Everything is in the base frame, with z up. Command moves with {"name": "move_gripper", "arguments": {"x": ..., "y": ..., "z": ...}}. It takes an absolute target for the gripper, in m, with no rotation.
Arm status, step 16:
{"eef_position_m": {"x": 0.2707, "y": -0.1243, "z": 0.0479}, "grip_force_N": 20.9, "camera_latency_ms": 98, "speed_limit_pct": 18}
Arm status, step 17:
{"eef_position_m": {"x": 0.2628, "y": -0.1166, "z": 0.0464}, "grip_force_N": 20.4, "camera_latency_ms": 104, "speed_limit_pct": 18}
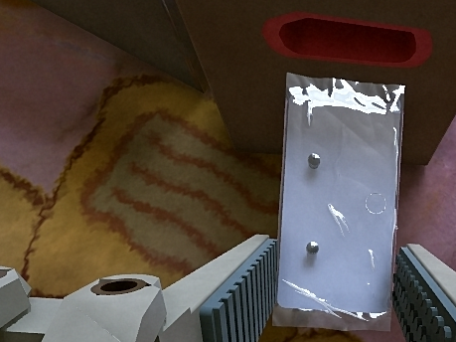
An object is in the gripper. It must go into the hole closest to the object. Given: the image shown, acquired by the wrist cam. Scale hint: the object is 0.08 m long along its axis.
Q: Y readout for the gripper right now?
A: -0.1166
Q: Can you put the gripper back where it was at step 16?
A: {"name": "move_gripper", "arguments": {"x": 0.2707, "y": -0.1243, "z": 0.0479}}
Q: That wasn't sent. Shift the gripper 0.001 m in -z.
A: {"name": "move_gripper", "arguments": {"x": 0.2628, "y": -0.1166, "z": 0.0454}}
